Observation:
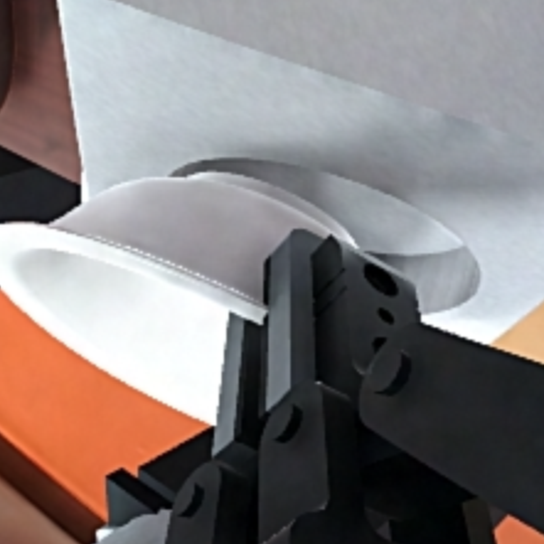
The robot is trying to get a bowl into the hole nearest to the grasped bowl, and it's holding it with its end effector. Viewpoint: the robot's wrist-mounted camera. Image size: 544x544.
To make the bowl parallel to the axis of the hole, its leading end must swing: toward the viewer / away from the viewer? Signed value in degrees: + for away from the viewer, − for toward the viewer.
-1.2
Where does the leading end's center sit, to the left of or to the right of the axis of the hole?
left
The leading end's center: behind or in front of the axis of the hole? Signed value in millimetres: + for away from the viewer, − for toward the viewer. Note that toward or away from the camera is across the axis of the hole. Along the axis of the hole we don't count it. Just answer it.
-8.4
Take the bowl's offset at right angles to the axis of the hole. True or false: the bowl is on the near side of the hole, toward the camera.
True
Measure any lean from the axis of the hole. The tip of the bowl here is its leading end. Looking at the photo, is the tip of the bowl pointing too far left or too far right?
It's pointing too far right.
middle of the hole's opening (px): x=317, y=247
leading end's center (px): x=267, y=228
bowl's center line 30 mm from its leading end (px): x=205, y=354
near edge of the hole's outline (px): x=347, y=178
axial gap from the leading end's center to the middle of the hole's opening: 3.1 mm
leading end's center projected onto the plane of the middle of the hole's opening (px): x=272, y=216
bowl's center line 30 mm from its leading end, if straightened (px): x=215, y=359
